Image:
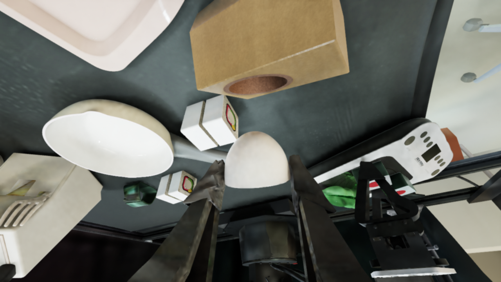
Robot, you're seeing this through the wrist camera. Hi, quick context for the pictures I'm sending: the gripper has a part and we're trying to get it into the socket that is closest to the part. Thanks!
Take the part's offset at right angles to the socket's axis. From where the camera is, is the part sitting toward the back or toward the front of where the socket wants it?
front
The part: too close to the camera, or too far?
Too close
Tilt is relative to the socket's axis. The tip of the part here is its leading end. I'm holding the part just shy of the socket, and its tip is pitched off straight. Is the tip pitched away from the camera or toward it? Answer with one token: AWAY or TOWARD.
AWAY
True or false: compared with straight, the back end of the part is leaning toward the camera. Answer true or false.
true
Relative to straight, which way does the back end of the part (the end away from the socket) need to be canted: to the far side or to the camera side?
Far side
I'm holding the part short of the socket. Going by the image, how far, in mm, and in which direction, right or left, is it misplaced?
6.4 mm, left
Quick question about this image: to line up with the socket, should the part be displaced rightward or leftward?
It should be displaced rightward.
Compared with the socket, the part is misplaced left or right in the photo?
Left
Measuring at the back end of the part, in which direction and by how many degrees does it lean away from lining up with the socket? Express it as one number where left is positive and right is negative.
+2°
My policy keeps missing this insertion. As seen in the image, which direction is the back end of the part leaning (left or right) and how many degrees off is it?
Left, 2 degrees
